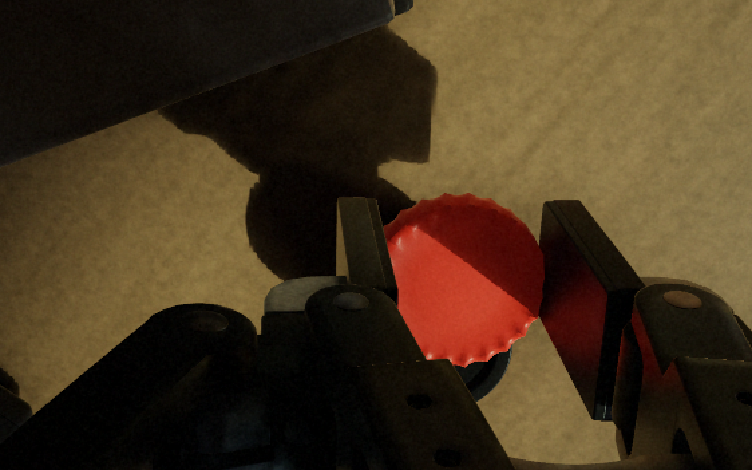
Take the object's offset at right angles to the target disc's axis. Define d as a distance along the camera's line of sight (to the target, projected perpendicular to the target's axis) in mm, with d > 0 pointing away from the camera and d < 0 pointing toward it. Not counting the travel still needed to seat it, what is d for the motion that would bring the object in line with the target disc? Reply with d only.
18
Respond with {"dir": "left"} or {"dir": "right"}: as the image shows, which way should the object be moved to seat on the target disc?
{"dir": "left"}
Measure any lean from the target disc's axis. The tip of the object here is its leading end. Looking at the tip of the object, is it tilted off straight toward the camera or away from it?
Away
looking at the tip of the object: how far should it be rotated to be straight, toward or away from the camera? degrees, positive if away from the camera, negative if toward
-1.9°
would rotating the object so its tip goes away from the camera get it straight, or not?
no
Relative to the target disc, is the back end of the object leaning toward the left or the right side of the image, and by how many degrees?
Toward the right side, 7.8 degrees
